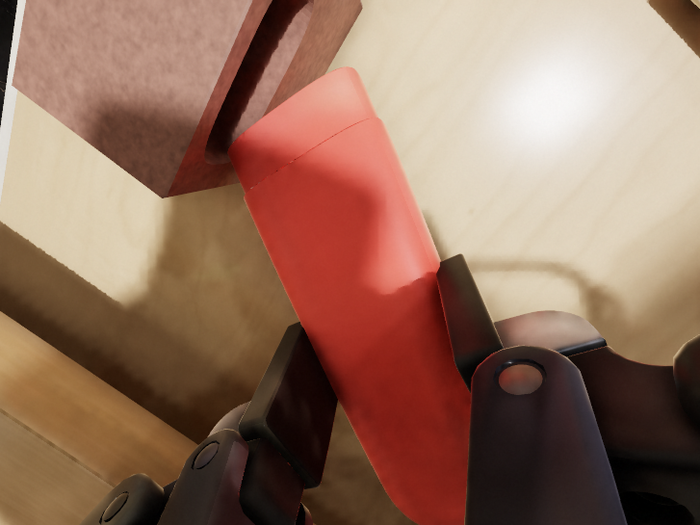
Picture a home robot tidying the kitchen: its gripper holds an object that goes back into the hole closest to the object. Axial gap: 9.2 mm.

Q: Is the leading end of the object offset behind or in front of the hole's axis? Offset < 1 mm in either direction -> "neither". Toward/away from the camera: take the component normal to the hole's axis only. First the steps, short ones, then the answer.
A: Leading end at (292,118), hole at (257,85)
Gap along the axis ≈ 9.2 mm
Pushed straight in, it lands at (264,96)
Its miss has a component of 11.5 px away from the viewer
Scale that way ≈ 1.73 px/mm
Offset = 11.5 / 1.73 = 6.6 mm
So: behind

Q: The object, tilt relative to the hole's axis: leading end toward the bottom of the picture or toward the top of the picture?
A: up

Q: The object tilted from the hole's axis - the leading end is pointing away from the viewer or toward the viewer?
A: away

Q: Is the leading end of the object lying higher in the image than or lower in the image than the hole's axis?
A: lower

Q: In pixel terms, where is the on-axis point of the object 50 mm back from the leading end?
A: (365,289)

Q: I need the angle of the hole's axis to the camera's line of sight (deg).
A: 66°

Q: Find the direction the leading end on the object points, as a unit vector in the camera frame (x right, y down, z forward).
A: [-0.40, -0.92, -0.01]

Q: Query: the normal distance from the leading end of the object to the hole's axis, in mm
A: 6.7 mm
